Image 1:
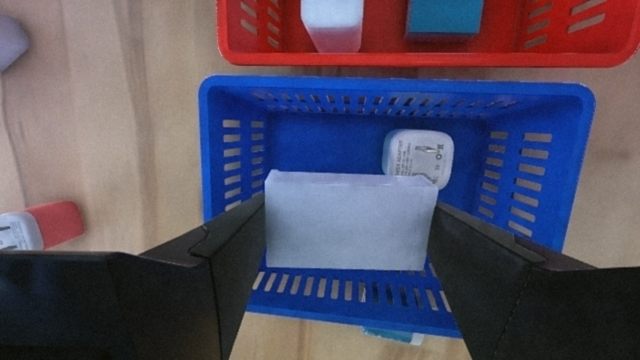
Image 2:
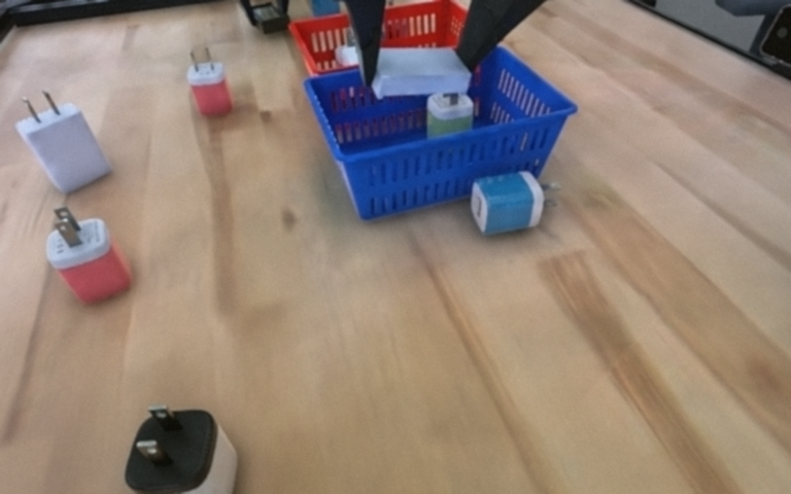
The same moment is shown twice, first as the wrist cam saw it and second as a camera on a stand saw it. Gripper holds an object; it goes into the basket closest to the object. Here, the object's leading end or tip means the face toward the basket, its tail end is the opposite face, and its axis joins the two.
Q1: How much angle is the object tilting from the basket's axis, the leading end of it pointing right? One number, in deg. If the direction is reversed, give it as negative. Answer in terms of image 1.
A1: -8
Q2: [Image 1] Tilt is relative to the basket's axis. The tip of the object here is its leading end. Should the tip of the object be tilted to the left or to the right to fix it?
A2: The tip should be tilted to the right.
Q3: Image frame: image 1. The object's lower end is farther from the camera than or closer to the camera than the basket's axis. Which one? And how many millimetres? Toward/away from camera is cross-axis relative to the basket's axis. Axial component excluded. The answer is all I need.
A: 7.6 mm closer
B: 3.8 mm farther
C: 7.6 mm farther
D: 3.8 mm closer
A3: D
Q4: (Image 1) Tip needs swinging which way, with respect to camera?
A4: Away from the camera.
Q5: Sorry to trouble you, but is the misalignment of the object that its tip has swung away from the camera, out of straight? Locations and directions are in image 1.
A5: No
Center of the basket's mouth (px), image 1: (371, 214)
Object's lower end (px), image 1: (344, 211)
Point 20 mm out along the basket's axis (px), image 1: (374, 232)
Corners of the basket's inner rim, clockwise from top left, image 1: (205, 84), (586, 94), (532, 340), (214, 301)
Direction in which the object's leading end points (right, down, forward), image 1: [-0.02, -0.32, 0.95]
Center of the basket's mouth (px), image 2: (432, 92)
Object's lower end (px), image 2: (414, 83)
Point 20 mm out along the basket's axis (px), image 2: (432, 62)
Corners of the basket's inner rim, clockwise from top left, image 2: (307, 79), (497, 46), (574, 107), (342, 156)
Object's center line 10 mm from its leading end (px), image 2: (417, 68)
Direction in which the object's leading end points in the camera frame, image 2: [-0.14, 0.66, 0.74]
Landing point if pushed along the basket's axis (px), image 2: (414, 94)
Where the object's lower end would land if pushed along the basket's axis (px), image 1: (345, 206)
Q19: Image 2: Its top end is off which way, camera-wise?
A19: Toward the camera.
